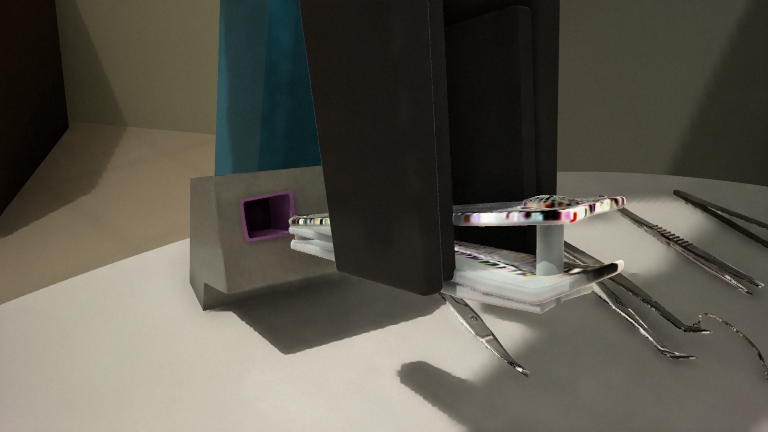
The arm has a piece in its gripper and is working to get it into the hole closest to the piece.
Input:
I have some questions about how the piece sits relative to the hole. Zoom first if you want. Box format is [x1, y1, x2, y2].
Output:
[180, 160, 330, 310]
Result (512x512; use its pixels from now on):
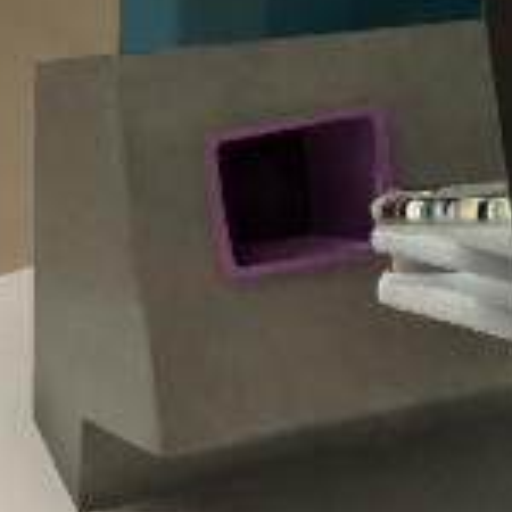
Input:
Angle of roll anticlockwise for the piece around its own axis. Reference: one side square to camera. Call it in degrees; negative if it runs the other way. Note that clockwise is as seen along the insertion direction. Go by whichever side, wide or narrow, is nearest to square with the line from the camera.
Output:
11
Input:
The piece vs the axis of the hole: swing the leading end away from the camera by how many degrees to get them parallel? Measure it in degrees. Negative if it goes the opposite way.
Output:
6
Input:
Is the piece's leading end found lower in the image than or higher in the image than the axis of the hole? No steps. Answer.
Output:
lower
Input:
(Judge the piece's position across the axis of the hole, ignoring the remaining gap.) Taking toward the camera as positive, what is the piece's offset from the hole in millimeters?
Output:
-0.6 mm
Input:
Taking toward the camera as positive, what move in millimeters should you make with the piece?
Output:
0.6 mm
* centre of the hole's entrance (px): (303, 190)
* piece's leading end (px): (404, 238)
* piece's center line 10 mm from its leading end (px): (480, 246)
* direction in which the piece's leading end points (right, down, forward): [-0.62, -0.03, 0.78]
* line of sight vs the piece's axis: 30°
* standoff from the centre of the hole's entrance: 18.8 mm
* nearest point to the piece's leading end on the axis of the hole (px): (400, 198)
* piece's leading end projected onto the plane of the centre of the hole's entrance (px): (307, 225)
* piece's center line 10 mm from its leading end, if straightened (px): (466, 246)
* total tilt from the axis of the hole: 6°
